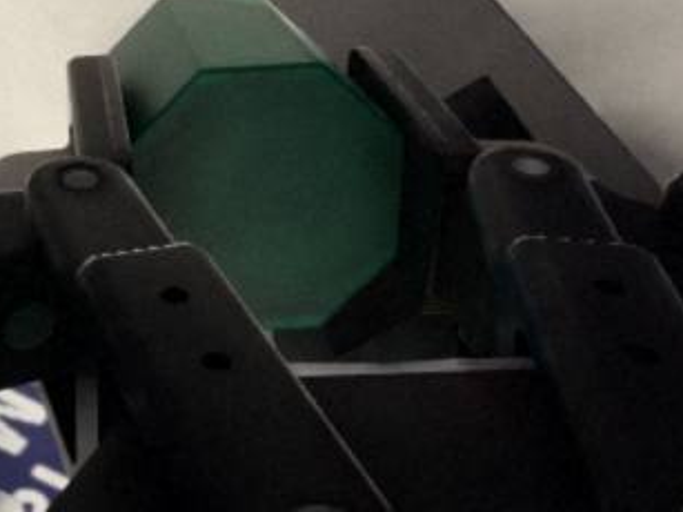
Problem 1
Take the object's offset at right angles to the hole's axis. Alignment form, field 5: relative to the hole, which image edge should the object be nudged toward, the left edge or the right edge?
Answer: Right edge
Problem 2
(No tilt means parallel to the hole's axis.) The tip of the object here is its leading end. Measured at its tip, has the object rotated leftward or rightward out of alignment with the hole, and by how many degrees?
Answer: Rightward, 10°
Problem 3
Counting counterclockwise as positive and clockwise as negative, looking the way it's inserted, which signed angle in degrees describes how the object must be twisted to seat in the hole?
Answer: -8°
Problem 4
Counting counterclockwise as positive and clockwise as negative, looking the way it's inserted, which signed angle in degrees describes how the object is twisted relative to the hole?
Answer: 8°
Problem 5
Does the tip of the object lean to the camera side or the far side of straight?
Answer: It leans to the camera side, by 5°.
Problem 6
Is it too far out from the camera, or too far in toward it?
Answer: Too far in toward the camera, 3.7 mm.
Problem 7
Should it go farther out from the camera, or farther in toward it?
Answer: Farther out from the camera, 3.7 mm.
